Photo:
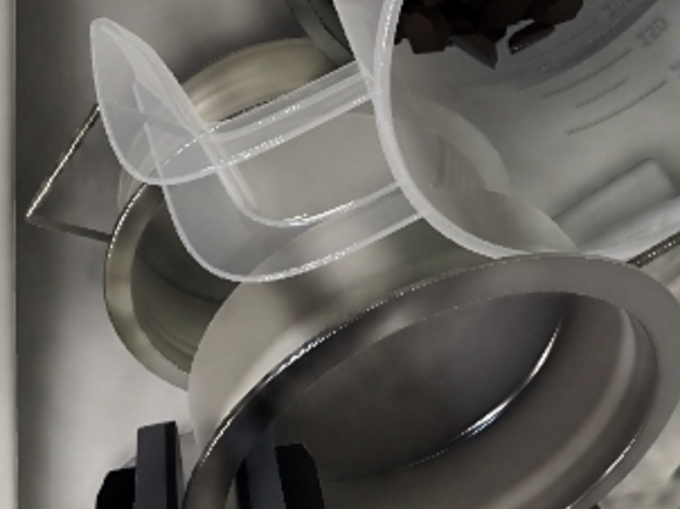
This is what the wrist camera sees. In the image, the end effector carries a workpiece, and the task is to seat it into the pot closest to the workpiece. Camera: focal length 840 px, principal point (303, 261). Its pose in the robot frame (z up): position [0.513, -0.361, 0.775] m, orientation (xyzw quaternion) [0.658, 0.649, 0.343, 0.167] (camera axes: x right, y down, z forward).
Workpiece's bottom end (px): (387, 352)
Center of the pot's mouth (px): (318, 273)
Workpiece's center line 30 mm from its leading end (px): (449, 468)
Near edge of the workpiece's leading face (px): (336, 209)
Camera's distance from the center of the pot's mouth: 19.7 cm
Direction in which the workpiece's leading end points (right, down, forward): [-0.31, -0.63, 0.72]

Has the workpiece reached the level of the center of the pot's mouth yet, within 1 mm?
No
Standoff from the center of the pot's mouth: 0.0305 m
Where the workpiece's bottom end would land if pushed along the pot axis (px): (347, 254)
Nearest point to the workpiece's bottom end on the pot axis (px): (353, 371)

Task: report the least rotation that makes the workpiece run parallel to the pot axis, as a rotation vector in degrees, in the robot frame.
[4, 2, 0]

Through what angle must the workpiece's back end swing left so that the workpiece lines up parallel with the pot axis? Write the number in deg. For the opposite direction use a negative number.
+5

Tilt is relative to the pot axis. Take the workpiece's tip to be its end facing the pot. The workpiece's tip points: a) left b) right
a

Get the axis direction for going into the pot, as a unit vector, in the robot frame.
[0.00, 0.00, -1.00]
